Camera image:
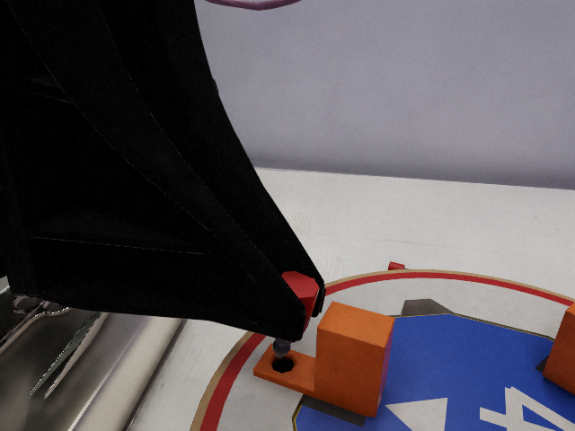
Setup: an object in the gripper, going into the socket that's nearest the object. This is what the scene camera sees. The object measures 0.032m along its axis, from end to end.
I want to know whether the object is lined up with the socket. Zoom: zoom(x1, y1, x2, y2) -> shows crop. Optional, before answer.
zoom(220, 330, 320, 430)
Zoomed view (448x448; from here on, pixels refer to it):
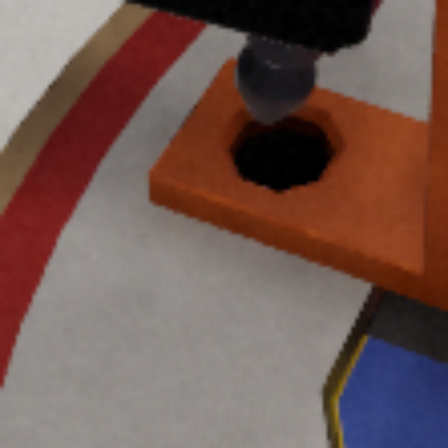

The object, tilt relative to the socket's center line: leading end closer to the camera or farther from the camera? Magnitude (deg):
5° farther

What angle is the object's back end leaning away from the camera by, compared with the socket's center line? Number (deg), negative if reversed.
-5

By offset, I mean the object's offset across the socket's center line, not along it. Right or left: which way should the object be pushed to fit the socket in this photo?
It should be pushed to the right.

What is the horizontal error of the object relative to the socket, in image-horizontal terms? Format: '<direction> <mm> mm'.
left 1 mm

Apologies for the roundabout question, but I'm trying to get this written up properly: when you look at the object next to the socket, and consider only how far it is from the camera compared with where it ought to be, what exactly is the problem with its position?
It's too close to the camera

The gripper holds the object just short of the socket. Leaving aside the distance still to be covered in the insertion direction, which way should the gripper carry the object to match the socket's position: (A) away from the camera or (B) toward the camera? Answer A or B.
A

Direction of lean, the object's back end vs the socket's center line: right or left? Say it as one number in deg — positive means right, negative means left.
11
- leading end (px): [265, 112]
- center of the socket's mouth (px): [282, 143]
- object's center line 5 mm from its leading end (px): [277, 66]
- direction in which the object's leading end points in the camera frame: [-0.19, 0.85, 0.50]
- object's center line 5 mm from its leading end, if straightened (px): [264, 61]
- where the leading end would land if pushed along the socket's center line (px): [265, 160]
